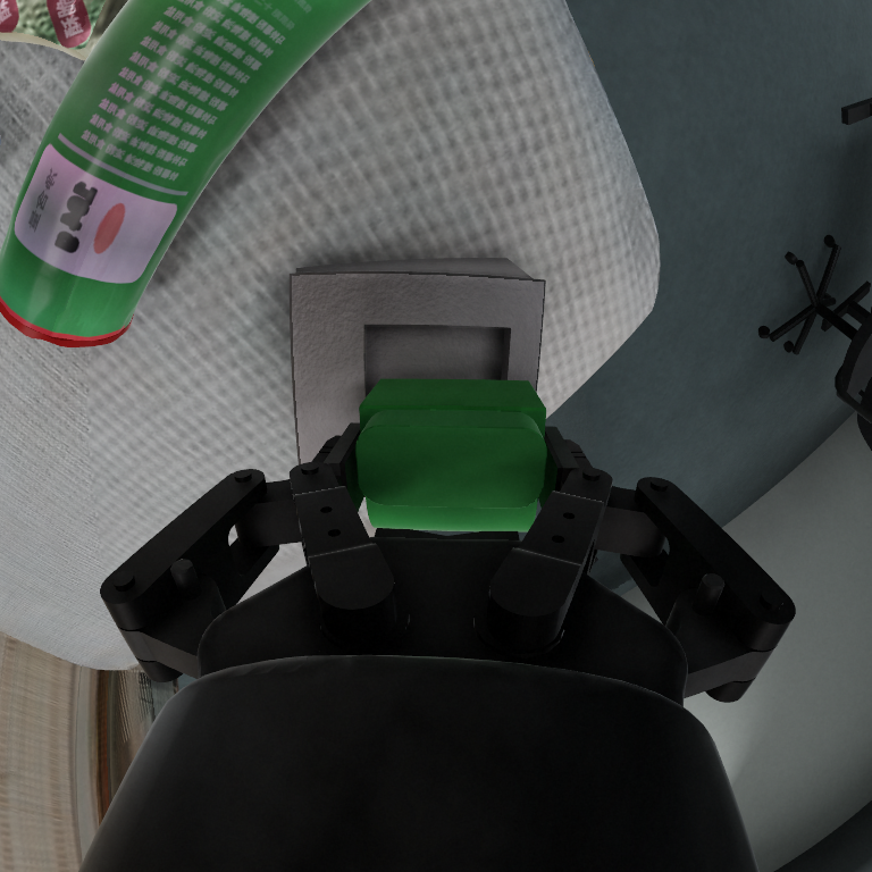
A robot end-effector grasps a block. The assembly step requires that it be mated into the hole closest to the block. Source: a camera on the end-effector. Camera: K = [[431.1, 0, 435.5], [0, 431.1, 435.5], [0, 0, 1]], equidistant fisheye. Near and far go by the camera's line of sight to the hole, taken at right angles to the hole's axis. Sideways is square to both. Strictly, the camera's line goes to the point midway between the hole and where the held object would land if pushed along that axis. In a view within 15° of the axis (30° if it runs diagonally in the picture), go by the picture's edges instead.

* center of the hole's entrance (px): [436, 394]
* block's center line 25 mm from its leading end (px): [452, 471]
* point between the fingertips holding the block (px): [452, 451]
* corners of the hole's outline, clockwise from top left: [364, 324], [511, 327], [500, 456], [365, 458]
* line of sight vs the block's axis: 22 deg
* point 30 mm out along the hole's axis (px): [446, 415]
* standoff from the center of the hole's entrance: 11.7 mm
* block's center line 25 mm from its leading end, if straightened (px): [464, 471]
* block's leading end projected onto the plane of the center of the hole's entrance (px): [449, 436]

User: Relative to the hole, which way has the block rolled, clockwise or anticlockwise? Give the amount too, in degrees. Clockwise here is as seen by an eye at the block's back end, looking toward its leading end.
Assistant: 2 deg anticlockwise

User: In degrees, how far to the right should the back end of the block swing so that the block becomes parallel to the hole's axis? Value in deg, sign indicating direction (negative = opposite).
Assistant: 10

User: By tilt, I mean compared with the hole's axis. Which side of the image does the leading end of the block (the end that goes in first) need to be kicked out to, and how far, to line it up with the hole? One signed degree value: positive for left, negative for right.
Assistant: 10°

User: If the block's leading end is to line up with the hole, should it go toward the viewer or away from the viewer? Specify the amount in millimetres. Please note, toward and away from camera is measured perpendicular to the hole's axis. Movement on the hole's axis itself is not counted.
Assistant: 20.5 mm toward

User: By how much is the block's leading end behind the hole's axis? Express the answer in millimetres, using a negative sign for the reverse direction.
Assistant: 20.5
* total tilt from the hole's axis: 10 deg
